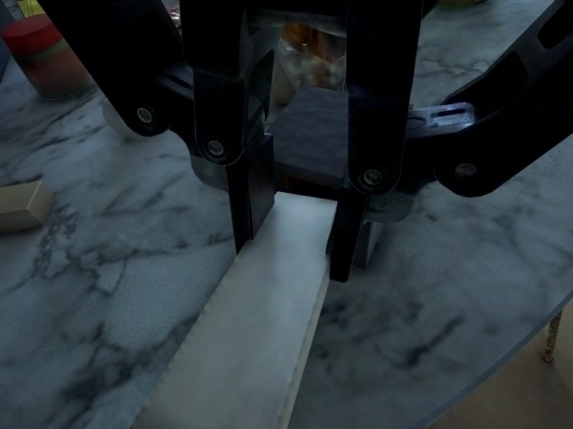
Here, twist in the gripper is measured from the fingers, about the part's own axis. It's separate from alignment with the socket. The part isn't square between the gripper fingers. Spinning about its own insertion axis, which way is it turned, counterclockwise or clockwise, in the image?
counterclockwise
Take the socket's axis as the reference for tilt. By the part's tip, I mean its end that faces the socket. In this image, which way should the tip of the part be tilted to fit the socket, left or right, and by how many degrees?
Right, 4 degrees
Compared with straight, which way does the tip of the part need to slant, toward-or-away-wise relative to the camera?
Toward the camera
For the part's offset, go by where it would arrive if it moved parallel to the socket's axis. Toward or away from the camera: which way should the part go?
Away from the camera
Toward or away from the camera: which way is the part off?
Toward the camera
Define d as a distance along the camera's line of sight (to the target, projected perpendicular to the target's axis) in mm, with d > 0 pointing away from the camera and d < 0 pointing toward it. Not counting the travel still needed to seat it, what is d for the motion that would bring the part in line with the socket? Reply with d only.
2.0
